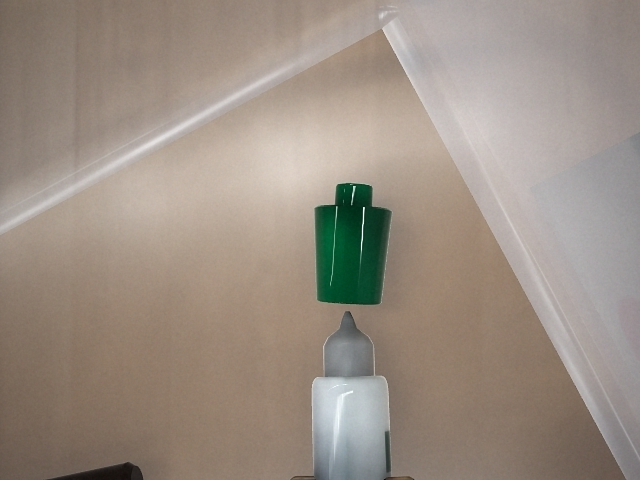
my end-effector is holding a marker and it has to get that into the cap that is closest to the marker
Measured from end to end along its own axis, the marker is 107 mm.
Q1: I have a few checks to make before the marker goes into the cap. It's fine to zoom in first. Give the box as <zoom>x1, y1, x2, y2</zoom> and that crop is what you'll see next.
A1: <zoom>190, 190, 480, 480</zoom>
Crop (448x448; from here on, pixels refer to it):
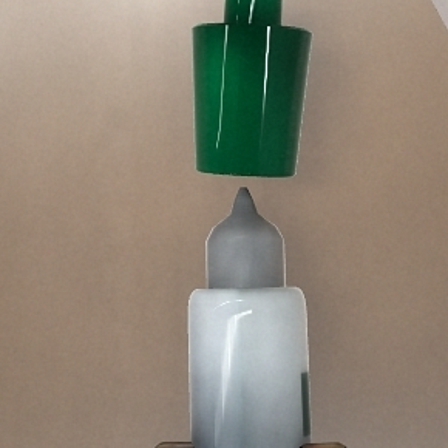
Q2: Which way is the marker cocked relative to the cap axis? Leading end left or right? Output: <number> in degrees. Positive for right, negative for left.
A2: -5
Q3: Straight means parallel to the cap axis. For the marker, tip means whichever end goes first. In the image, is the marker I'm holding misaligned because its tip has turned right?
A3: No
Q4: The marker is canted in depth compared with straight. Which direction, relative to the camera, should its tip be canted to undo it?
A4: Toward the camera
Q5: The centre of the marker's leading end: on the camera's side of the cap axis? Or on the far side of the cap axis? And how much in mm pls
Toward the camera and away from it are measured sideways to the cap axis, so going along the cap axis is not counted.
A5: Hard to tell from this view: somewhere between 10.0 mm to the camera's side and 8.0 mm to the far side. A closer look or another angle would help.
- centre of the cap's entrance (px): (245, 173)
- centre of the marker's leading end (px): (243, 187)
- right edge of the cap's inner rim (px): (291, 175)
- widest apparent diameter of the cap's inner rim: 91 px
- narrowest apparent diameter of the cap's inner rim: 5 px
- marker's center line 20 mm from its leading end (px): (247, 322)
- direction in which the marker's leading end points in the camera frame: [-0.02, -0.98, 0.20]
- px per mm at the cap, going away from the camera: 0.4
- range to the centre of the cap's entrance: 15.7 cm
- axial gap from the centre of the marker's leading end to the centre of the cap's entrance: 2.3 mm
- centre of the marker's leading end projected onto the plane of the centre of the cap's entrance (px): (243, 172)
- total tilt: 10°
